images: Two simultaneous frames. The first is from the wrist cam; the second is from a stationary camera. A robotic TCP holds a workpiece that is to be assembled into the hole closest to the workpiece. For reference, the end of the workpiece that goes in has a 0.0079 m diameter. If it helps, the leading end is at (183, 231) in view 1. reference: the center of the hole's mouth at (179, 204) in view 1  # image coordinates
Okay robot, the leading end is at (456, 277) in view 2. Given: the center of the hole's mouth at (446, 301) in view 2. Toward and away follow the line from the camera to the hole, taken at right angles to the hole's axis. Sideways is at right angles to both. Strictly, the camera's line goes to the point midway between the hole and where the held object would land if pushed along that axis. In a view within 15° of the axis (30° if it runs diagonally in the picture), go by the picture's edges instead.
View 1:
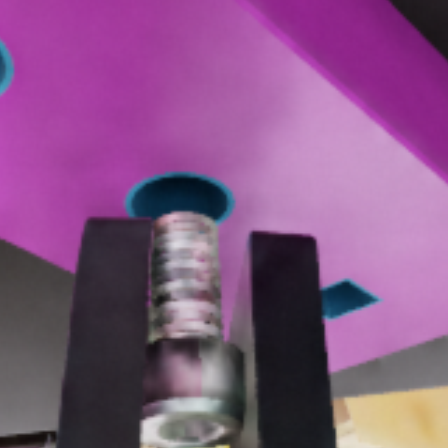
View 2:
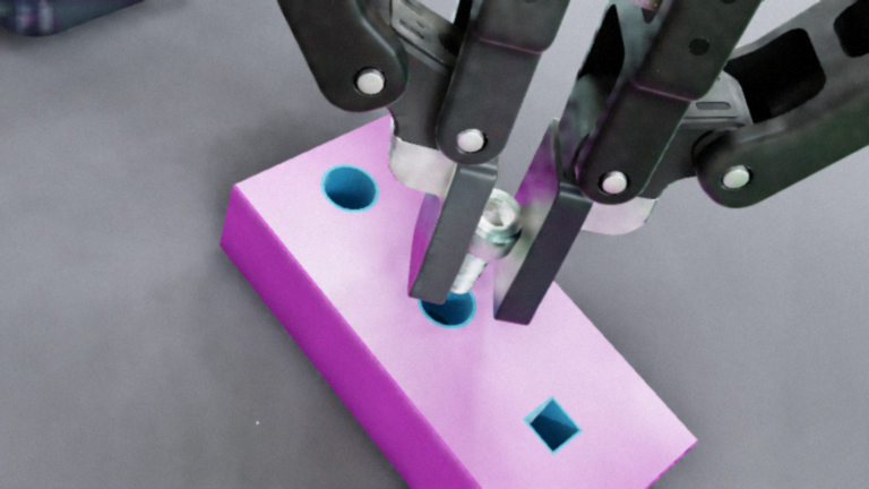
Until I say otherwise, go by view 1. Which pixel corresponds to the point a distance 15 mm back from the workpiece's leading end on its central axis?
(187, 352)

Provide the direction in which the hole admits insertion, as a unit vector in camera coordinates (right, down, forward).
[0.00, -0.85, 0.53]

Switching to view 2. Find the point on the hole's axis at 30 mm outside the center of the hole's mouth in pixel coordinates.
(495, 220)

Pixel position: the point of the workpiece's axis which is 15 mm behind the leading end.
(481, 237)

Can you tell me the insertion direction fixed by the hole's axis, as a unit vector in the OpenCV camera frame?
[-0.29, 0.55, 0.78]

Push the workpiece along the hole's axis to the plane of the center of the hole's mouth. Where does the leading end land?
(448, 290)

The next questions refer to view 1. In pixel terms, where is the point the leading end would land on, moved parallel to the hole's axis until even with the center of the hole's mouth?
(182, 191)

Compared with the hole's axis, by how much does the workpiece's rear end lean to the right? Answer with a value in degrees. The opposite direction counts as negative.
1

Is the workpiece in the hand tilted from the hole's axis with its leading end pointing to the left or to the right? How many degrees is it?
1 deg left

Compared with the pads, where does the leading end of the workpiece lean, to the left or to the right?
left

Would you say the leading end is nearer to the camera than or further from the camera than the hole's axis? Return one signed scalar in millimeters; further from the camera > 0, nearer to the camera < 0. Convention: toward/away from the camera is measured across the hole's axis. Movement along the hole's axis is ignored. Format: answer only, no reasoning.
-2.7
